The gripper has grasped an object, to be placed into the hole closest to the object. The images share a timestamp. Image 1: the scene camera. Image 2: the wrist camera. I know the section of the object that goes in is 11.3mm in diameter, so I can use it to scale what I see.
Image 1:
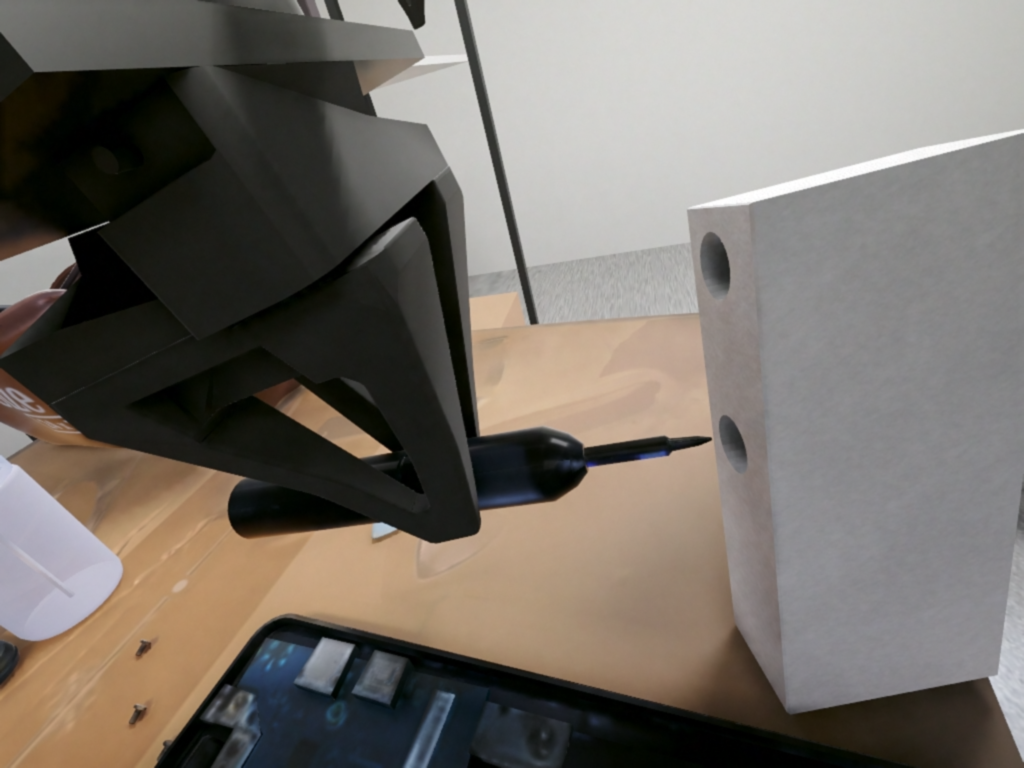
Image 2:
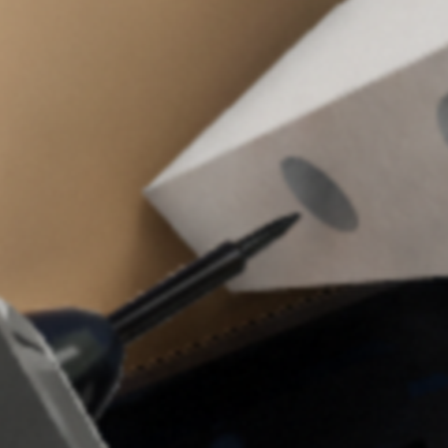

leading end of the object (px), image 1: [711, 438]
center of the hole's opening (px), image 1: [732, 444]
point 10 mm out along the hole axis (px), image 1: [689, 454]
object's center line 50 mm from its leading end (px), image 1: [504, 469]
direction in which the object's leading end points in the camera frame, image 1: [0.95, -0.19, -0.25]
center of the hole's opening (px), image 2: [318, 195]
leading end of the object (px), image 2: [299, 214]
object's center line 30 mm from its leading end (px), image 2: [106, 336]
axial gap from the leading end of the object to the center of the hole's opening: 4.4 mm
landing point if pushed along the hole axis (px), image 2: [324, 191]
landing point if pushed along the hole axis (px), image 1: [730, 434]
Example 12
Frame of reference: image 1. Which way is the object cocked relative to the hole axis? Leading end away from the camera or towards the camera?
towards
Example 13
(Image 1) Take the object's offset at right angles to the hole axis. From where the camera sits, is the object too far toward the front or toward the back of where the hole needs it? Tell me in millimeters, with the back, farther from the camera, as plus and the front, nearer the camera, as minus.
-0.9 mm
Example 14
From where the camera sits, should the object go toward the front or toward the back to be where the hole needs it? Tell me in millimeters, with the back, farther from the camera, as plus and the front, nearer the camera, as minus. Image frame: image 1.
+0.9 mm
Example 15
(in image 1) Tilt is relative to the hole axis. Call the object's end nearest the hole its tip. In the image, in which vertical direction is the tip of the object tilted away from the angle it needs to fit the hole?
Down
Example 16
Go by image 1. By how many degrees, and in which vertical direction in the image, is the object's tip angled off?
5° down
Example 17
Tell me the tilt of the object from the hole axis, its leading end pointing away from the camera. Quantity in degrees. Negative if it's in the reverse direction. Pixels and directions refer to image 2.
1
